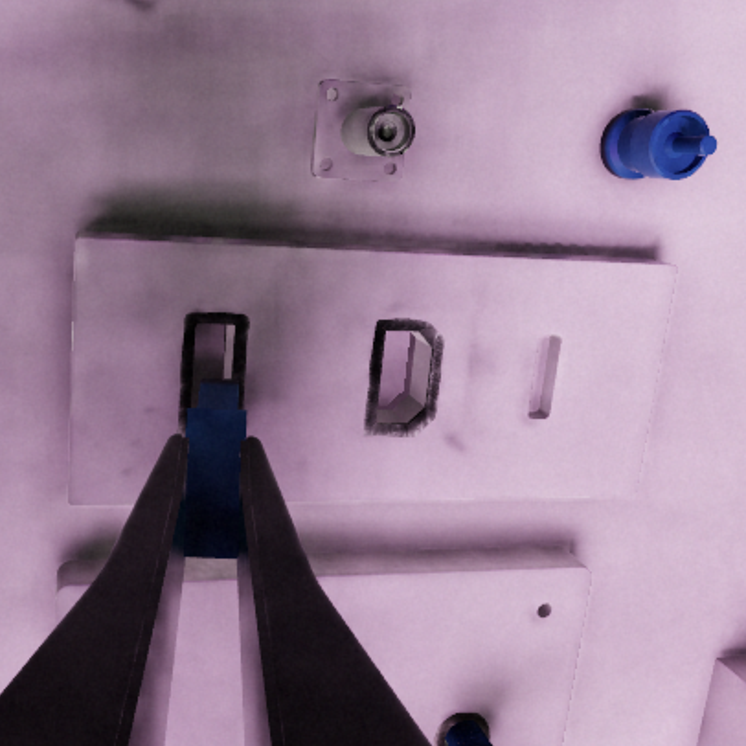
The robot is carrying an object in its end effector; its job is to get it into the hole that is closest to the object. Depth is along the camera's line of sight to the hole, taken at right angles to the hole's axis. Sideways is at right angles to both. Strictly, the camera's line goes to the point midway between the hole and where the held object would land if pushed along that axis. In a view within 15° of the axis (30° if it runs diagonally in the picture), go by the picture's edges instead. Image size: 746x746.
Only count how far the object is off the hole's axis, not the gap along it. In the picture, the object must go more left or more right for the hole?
More right
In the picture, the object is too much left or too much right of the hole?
Too much left
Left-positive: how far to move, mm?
-2.9 mm
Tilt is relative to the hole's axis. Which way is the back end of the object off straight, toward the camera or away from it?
Away from the camera, by 8°.
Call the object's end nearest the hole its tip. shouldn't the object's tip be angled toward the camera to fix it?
no
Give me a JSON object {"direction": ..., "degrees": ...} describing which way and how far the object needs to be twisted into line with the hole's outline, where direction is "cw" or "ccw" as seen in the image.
{"direction": "cw", "degrees": 3}
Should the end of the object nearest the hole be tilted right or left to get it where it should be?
left
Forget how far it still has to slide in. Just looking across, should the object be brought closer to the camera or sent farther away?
closer
